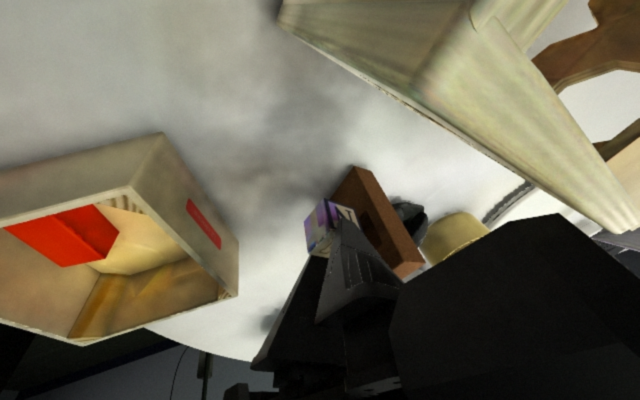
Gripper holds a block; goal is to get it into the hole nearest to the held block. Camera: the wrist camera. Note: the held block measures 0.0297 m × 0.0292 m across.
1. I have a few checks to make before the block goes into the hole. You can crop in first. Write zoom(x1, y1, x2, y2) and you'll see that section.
zoom(300, 180, 420, 300)
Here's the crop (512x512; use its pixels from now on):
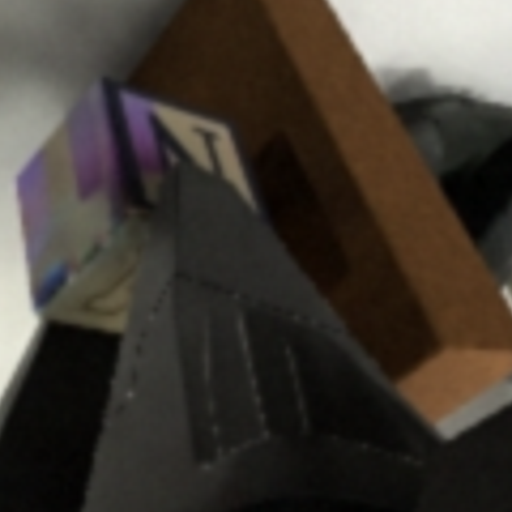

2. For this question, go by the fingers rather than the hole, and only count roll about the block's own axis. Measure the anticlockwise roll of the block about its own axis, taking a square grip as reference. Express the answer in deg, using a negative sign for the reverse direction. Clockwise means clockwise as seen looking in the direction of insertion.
0

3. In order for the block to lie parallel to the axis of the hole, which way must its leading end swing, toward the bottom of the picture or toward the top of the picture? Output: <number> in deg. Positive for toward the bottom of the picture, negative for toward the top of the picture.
-6

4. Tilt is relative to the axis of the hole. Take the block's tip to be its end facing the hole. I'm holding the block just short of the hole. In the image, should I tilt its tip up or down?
Up

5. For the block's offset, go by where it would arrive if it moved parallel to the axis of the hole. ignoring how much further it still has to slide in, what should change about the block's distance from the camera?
make it farther

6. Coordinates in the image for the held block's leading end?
(208, 231)

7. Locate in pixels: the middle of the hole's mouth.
(262, 245)

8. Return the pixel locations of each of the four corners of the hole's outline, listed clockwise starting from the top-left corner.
(282, 125), (352, 270), (241, 367), (191, 226)

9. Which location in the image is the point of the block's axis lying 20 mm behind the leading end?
(116, 207)

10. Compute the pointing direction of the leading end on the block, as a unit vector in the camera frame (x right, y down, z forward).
[0.84, 0.28, 0.47]

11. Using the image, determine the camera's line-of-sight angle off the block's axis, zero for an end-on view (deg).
52

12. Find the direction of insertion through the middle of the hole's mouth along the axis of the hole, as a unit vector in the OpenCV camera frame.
[0.86, 0.18, 0.48]

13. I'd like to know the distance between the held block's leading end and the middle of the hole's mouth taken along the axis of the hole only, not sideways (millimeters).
16

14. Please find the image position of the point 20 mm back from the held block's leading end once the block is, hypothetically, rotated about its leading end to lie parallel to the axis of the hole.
(113, 219)

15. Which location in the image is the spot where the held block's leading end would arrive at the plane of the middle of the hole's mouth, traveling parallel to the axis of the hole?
(277, 241)
